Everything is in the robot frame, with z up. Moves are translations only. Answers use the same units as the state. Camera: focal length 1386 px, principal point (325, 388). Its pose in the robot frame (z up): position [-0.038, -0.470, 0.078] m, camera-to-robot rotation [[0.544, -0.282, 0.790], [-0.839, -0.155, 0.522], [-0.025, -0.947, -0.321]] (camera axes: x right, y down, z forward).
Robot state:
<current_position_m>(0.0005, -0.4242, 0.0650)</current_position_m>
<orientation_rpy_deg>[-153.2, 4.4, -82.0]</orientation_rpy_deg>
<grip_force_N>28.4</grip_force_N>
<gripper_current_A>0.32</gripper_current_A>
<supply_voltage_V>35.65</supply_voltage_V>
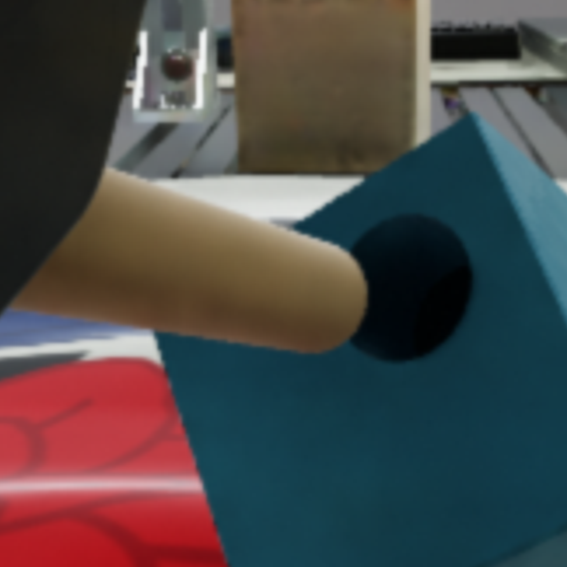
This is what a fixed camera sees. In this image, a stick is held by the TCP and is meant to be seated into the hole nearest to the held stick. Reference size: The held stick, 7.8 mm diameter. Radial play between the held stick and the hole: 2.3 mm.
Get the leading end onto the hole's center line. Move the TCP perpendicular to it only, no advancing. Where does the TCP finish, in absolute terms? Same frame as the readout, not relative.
(0.0025, -0.4220, 0.0689)
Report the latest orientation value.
[-153.2, 4.4, -82.0]
